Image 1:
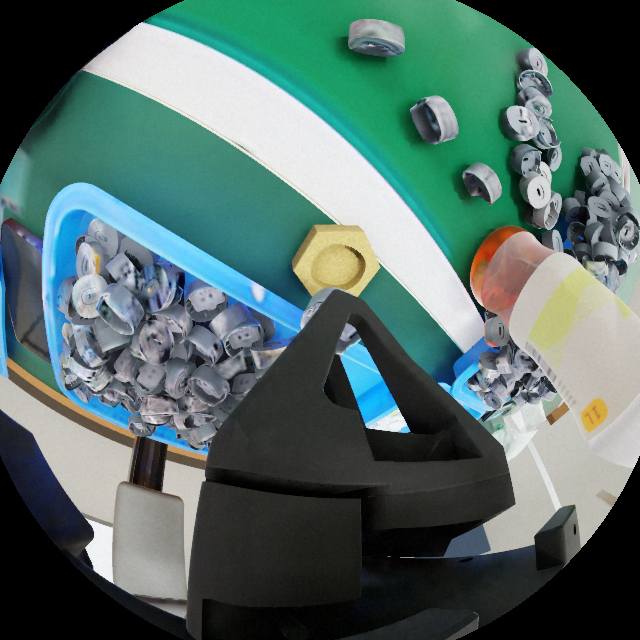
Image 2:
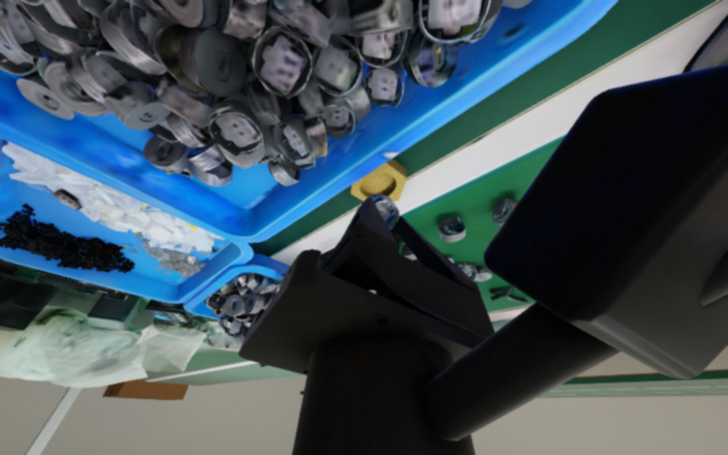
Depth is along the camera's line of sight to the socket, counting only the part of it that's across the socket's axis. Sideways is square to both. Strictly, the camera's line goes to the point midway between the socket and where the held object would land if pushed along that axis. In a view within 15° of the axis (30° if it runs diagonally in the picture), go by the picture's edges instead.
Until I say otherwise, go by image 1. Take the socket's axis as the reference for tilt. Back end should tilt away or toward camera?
away

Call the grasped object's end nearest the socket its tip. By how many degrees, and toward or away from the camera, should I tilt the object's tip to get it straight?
14 degrees, toward the camera.

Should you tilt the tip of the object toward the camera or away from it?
toward

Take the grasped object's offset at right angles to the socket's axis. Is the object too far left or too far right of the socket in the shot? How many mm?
Left, 9.3 mm

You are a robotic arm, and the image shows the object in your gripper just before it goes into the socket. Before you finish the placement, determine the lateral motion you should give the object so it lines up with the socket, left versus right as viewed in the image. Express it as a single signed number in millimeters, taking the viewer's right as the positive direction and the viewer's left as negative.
+9.3 mm

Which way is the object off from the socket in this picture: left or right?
left

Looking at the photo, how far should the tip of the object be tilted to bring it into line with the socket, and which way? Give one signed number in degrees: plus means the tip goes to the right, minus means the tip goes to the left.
-19°
